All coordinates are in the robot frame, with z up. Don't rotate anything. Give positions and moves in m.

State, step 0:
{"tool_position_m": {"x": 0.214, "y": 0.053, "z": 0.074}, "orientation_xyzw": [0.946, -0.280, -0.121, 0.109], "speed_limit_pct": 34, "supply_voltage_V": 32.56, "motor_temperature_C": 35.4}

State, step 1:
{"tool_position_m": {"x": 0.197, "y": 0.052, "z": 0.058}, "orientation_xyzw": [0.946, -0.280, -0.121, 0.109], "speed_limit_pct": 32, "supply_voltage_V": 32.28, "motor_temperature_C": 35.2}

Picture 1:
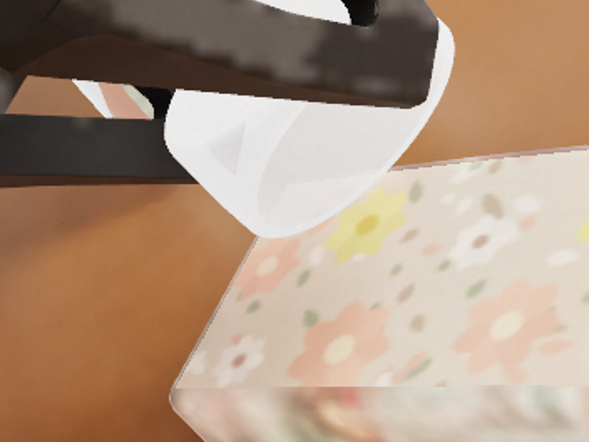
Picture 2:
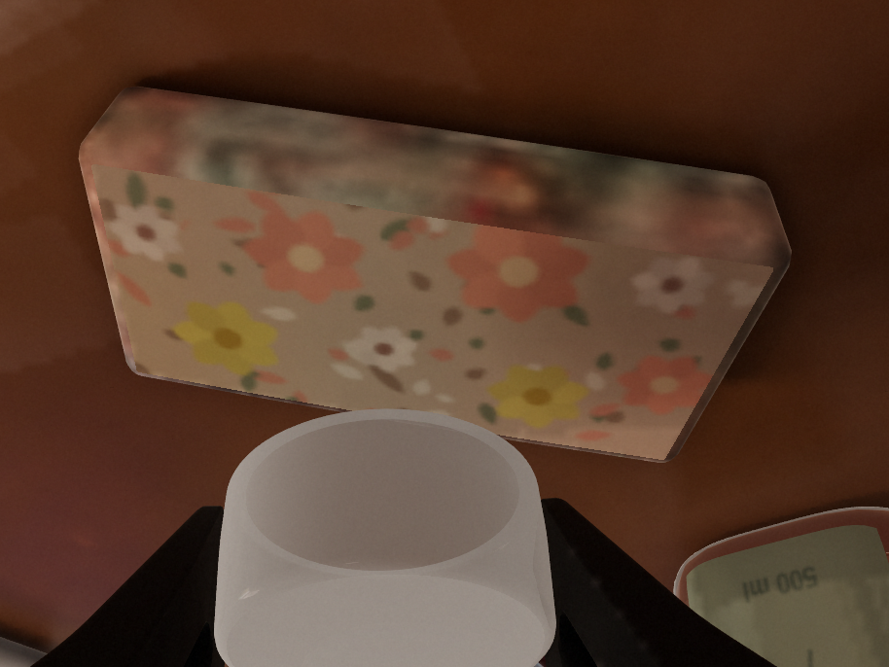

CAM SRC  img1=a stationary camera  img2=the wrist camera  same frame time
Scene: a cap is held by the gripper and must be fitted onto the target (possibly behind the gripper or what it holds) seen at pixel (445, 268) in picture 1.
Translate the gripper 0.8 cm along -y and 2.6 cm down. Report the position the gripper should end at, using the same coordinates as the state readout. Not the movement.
{"x": 0.197, "y": 0.044, "z": 0.032}
